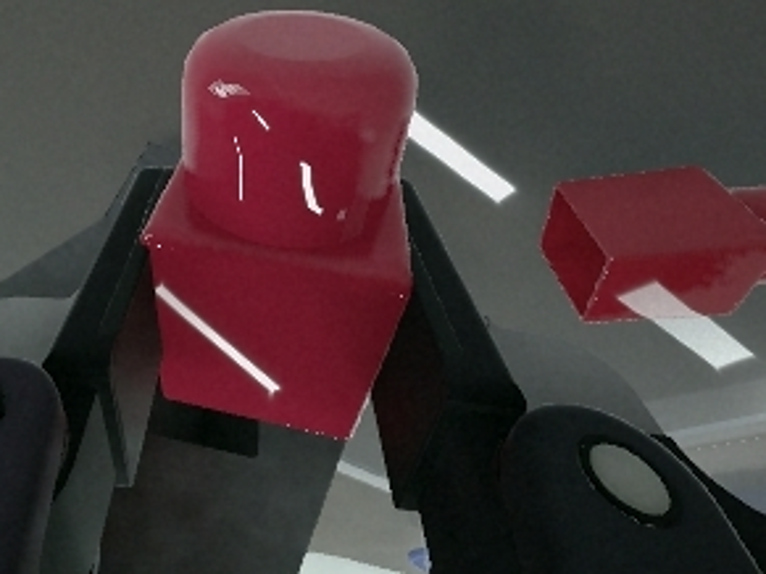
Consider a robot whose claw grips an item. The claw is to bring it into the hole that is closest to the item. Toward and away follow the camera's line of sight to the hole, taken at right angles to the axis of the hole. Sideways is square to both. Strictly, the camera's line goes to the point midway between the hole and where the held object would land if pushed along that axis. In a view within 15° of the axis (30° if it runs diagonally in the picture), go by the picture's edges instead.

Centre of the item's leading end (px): [267, 335]
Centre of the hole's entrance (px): [189, 354]
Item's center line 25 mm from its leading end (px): [278, 241]
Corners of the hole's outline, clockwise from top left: [131, 267], [259, 309], [258, 459], [90, 420]
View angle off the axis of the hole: 32°
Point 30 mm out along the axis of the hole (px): [250, 284]
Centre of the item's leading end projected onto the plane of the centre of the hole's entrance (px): [219, 380]
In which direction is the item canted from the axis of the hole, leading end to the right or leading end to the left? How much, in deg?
Right, 22°
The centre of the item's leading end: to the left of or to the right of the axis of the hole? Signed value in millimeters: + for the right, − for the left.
8
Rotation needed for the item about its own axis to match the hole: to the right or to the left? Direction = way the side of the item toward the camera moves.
Right
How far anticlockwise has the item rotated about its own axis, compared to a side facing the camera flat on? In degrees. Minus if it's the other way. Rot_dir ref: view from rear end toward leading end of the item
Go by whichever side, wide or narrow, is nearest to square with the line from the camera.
-3
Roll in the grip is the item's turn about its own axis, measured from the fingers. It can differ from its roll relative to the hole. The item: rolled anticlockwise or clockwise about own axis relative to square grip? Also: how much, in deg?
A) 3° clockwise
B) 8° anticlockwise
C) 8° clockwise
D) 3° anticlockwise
C
